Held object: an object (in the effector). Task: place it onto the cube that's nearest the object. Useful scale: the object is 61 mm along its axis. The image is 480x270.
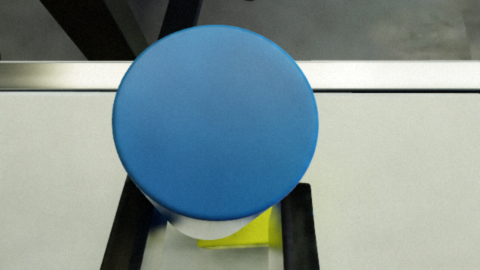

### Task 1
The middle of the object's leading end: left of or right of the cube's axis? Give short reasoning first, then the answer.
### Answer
Leading end at (209, 186), cube at (242, 196)
Gap along the axis ≈ 4.9 mm
Pushed straight on, it lands at (211, 189)
Its miss has a component of 31.5 px left
Scale that way ≈ 3.32 px/mm
Offset = 31.5 / 3.32 = 9.5 mm
=> Left
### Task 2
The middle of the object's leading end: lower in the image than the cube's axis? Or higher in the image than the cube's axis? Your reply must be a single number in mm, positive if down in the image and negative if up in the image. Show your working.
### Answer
Leading end at (209, 186), cube at (242, 196)
Gap along the axis ≈ 4.9 mm
Pushed straight on, it lands at (211, 189)
Its miss has a component of 7.3 px up in the image
Scale that way ≈ 3.32 px/mm
Offset = 7.3 / 3.32 = 2.2 mm
=> -2.2
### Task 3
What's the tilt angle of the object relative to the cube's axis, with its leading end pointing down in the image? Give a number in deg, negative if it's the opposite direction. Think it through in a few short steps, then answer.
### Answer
Leading end at (209, 186)
50 mm back along its center line: (218, 137)
If it were straight, that would be at (182, 132)
The difference has a component of 5.2 px down in the image
At about 5.62 px/mm, that's 5.2 / 5.62 = 0.9 mm
Its tail end leans asin(0.9 / 50) = 1° that way, so its leading end points up in the image
=> -1
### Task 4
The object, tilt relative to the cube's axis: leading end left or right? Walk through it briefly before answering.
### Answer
Leading end at (209, 186)
50 mm back along its center line: (218, 137)
If it were straight, that would be at (182, 132)
The difference has a component of 36.2 px right
At about 5.89 px/mm, that's 36.2 / 5.89 = 6.1 mm
Its tail end leans asin(6.1 / 50) = 7° that way, so its leading end points left
=> Left
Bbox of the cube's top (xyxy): [194, 148, 293, 247]
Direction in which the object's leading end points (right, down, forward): [-0.10, 0.29, 0.95]
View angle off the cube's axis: 9°
